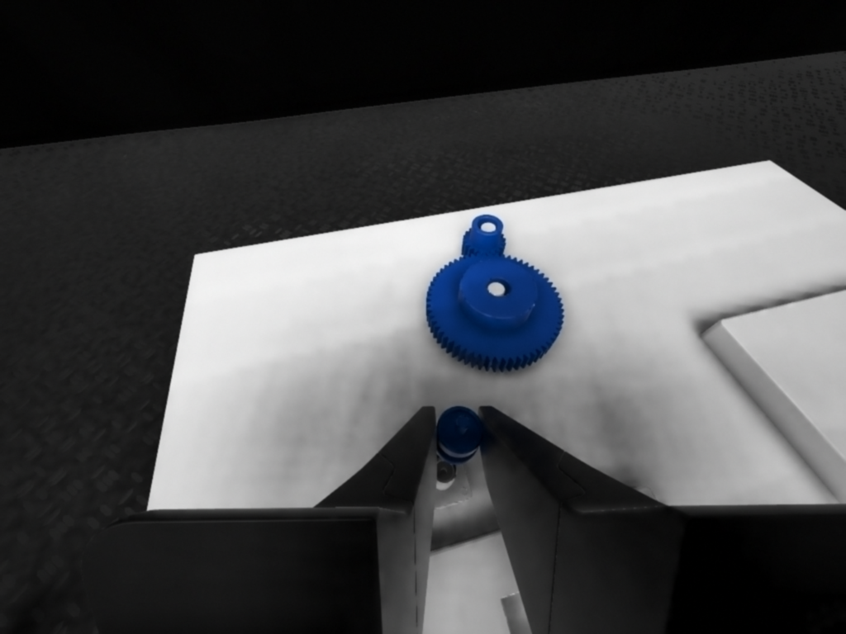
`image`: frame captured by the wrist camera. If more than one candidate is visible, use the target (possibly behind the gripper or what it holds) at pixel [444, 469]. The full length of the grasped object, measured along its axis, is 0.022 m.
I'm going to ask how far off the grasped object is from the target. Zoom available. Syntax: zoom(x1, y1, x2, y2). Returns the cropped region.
zoom(410, 390, 530, 510)
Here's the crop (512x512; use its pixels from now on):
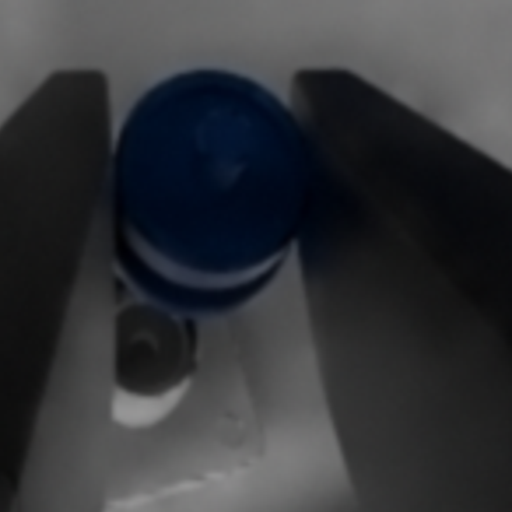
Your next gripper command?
Shift the grasped object 3.9 mm left and 8.3 mm down in the image. Then slide it straight on.
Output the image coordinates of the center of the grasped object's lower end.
(193, 217)
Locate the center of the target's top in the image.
(145, 339)
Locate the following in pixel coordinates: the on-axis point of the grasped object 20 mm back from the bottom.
(221, 146)
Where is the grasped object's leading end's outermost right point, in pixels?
(289, 217)
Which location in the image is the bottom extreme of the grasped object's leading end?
(199, 320)
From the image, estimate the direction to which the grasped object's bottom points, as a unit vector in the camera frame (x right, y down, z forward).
[-0.01, 0.54, 0.84]
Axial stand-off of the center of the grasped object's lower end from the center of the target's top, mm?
Hard to tell when looking along the axis: about 0 to 8 mm. A side view would settle it.
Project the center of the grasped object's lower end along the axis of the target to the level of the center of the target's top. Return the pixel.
(191, 224)
